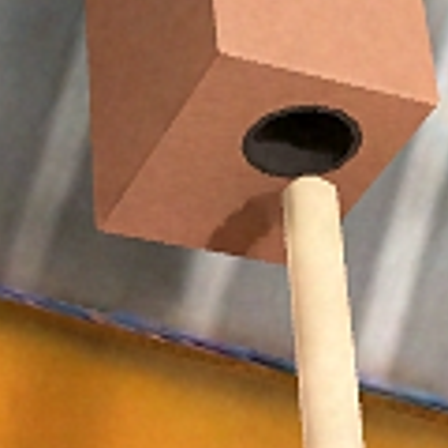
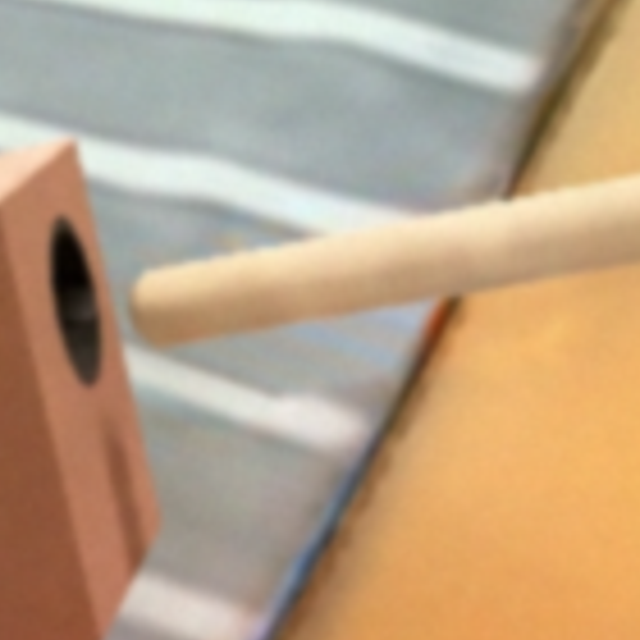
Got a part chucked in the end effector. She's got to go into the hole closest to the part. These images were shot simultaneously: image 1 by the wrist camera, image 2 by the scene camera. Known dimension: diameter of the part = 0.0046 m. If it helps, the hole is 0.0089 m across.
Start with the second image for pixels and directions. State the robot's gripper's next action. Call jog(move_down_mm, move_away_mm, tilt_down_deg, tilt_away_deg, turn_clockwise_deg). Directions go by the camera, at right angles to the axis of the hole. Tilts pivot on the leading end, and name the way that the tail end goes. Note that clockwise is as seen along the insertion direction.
jog(-1.3, -1.4, 0, 1, 0)
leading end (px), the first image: (308, 184)
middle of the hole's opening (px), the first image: (302, 142)
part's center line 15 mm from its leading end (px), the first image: (323, 336)
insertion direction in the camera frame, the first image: [-0.13, -0.83, 0.54]
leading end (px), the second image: (134, 313)
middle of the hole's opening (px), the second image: (76, 301)
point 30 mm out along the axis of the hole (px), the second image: (636, 191)
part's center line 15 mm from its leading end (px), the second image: (400, 264)
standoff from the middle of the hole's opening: 3.0 mm
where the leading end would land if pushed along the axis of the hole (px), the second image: (85, 322)
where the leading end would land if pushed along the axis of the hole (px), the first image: (305, 156)
